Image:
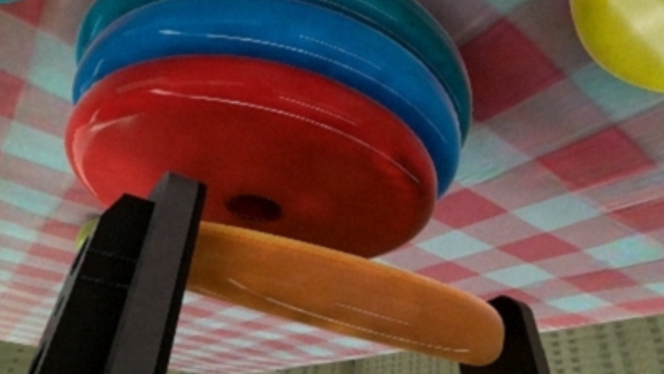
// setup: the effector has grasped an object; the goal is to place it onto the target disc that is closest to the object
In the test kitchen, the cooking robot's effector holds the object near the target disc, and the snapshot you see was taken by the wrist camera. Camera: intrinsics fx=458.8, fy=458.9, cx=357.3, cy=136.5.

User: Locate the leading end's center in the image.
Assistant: [327, 267]
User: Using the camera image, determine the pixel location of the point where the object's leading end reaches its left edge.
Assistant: [164, 223]
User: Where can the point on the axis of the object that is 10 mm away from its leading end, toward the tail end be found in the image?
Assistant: [316, 308]
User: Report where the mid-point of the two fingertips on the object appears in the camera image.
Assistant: [359, 244]
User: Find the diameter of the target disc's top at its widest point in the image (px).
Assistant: 367 px
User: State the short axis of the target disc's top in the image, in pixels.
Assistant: 157 px
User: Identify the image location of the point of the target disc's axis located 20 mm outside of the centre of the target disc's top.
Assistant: [238, 282]
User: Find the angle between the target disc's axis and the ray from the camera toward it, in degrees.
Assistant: 66°
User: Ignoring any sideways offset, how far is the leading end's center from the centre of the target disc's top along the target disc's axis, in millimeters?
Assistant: 14.0 mm
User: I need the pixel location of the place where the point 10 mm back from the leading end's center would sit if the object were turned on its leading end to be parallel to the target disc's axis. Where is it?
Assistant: [322, 308]
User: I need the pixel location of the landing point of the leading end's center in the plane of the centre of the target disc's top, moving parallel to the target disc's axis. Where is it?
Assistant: [333, 217]
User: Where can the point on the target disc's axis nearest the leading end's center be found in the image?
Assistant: [243, 258]
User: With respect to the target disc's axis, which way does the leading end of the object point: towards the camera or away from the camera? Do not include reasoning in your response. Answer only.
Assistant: Towards
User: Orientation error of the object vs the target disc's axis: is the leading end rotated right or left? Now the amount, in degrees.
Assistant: Right, 7°
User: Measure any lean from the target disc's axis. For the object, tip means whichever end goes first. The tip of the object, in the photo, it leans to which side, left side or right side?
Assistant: right
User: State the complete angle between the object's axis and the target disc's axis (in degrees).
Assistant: 16°
